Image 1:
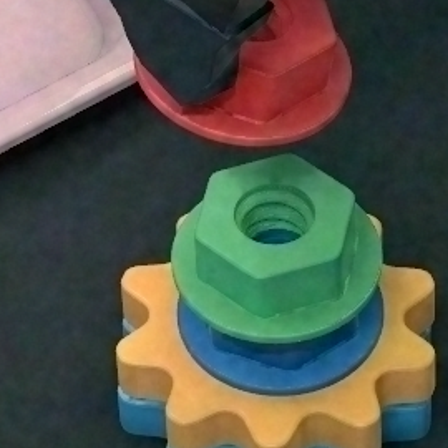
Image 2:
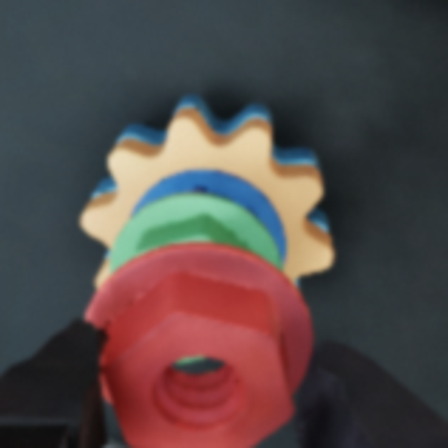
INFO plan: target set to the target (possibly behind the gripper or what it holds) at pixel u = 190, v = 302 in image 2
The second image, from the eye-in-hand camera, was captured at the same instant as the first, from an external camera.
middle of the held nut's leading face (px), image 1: (241, 68)
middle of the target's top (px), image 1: (275, 212)
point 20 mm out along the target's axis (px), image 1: (273, 128)
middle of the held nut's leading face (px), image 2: (197, 338)
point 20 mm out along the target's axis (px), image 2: (178, 360)
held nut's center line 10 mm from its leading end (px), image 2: (199, 382)
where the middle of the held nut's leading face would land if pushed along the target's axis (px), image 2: (210, 265)
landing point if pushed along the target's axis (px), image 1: (245, 179)

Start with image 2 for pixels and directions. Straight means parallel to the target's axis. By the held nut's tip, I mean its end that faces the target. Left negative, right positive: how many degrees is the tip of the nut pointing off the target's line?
-7.9°

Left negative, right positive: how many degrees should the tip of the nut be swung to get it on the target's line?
7.9°

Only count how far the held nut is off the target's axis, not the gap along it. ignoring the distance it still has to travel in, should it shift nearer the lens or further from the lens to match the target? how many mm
further from the lens, 8.3 mm

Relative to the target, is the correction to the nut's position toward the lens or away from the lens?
Away from the lens

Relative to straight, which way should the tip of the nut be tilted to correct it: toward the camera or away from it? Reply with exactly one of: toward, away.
away

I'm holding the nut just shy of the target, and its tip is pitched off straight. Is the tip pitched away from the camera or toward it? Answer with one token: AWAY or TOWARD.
TOWARD

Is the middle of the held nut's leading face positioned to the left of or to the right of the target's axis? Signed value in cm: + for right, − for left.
0.22

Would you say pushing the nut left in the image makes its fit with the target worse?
No

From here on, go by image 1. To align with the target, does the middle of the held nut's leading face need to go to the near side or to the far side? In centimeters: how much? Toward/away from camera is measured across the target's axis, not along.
near side, 0.72 cm

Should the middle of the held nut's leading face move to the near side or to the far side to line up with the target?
near side

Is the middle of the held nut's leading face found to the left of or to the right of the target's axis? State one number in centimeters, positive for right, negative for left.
-0.46
